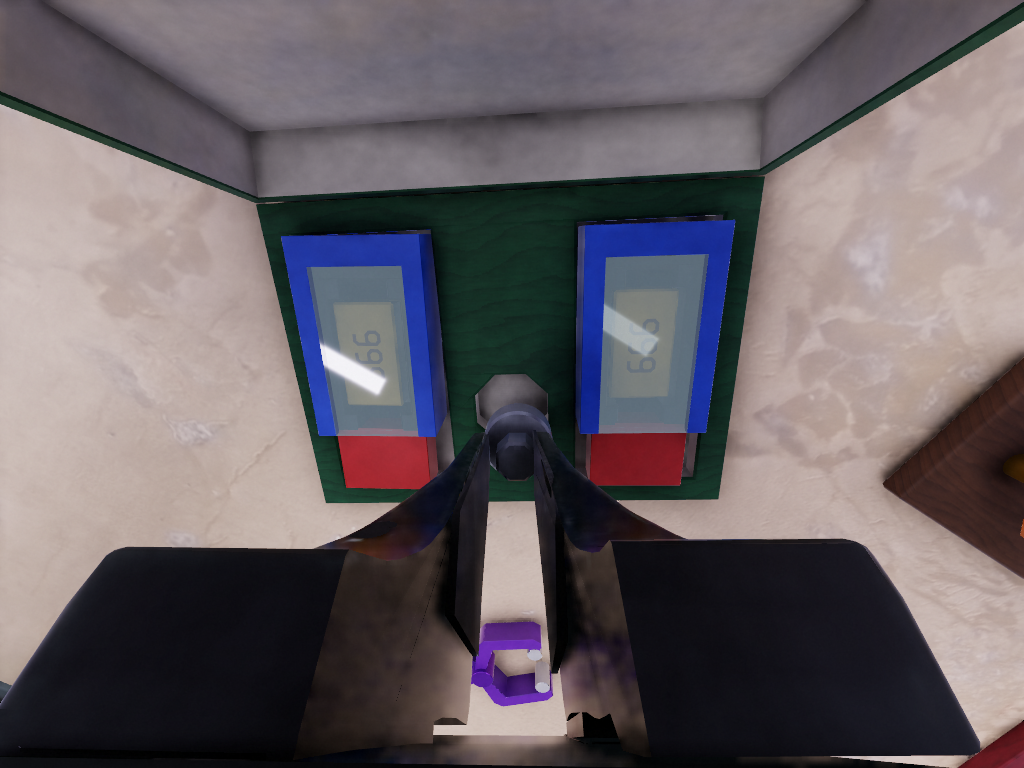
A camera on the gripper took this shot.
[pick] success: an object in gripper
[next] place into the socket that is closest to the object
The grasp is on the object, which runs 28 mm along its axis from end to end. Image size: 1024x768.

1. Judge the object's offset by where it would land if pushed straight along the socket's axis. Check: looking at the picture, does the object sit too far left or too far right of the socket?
Too far right
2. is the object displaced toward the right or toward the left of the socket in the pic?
toward the right
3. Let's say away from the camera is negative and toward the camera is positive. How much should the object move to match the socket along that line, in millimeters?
+8.1 mm
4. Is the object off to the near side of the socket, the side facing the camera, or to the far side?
far
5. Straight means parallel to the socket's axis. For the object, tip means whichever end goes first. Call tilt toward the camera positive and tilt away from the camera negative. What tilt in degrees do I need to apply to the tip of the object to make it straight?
+7.0°
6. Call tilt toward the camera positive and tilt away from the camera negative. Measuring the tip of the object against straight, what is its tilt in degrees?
-7.0°
